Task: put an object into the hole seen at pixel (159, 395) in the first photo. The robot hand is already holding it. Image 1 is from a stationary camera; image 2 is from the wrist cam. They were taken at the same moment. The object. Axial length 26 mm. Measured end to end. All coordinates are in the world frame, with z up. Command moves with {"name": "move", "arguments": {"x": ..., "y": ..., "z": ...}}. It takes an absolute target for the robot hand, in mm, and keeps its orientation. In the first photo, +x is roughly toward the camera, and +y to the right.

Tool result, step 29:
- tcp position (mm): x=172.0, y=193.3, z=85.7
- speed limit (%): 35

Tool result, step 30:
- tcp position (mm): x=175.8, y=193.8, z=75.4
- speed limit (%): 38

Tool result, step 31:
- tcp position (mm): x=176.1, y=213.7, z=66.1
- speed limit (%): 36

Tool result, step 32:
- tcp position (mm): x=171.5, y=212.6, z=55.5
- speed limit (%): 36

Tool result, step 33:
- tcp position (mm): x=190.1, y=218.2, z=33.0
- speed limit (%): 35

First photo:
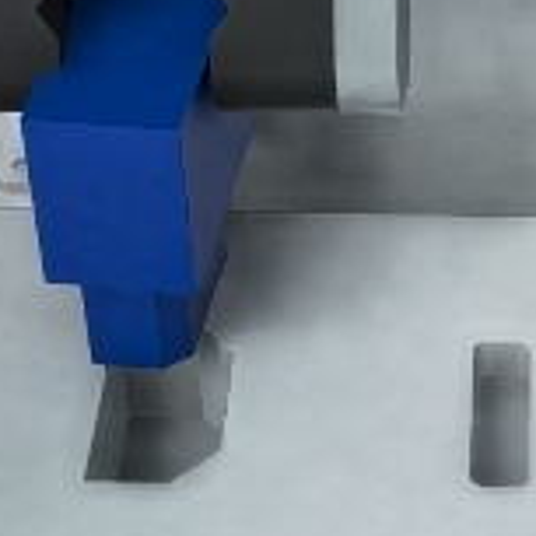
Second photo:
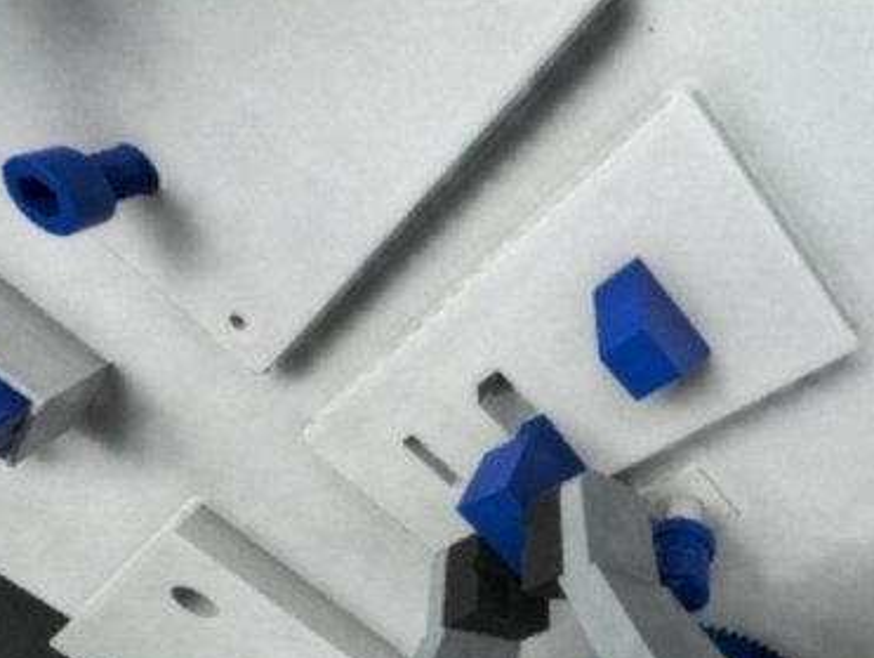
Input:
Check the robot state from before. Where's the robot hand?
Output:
x=190.1, y=218.2, z=33.0
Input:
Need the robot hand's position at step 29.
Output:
x=172.0, y=193.3, z=85.7
